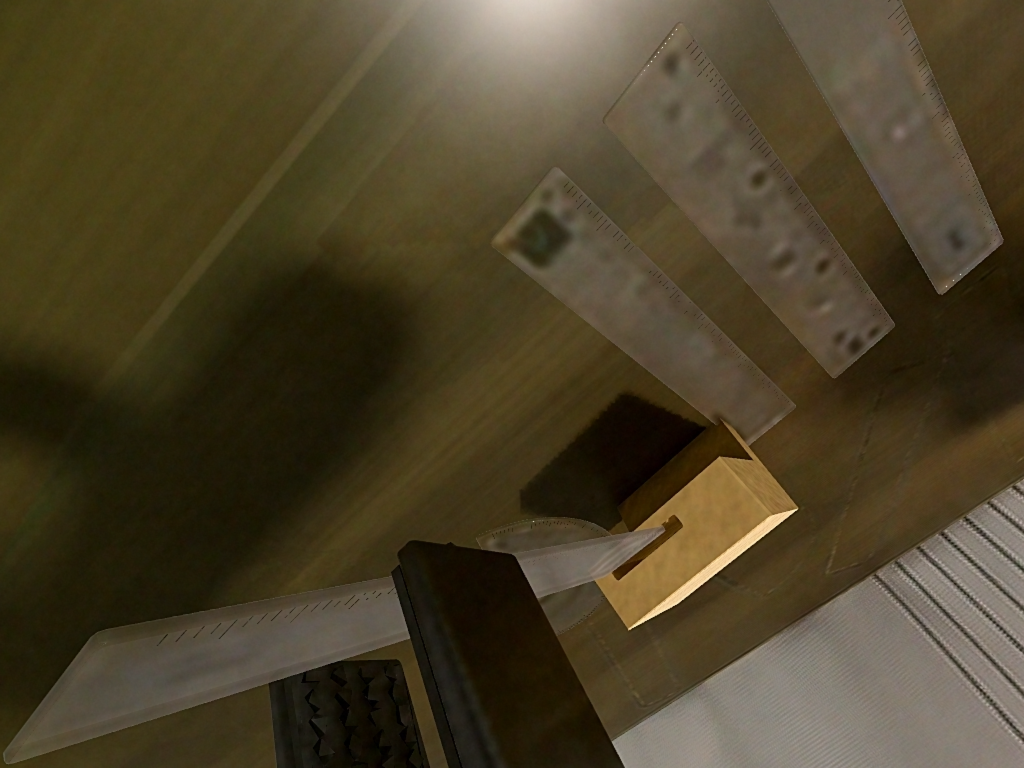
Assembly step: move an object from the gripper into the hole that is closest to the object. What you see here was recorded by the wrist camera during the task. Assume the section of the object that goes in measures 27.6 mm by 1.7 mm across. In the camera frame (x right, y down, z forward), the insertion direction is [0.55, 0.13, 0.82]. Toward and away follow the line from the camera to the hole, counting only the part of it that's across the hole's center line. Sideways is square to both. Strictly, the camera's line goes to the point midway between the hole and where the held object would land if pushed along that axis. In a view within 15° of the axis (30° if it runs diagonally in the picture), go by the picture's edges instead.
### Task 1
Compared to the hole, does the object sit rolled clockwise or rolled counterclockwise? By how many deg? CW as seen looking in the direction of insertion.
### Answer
3° clockwise
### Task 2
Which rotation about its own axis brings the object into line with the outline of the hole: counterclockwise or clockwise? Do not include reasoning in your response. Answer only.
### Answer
counterclockwise
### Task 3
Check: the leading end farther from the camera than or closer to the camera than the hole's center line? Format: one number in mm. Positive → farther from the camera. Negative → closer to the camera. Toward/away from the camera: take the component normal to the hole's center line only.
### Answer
1.9
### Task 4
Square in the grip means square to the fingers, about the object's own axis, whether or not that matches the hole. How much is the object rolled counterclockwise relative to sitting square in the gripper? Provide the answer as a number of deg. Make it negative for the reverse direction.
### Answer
-1
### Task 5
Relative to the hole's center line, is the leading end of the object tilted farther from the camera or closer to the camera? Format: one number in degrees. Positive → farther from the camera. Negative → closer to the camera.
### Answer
-1
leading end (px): (634,551)
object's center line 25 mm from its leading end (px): (600,560)
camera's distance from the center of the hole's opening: 21.0 cm
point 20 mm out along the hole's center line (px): (621,554)
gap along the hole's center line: 5.5 mm
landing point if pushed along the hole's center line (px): (640,550)
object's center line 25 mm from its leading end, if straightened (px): (601,560)
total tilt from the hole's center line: 1°
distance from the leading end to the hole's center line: 1.9 mm
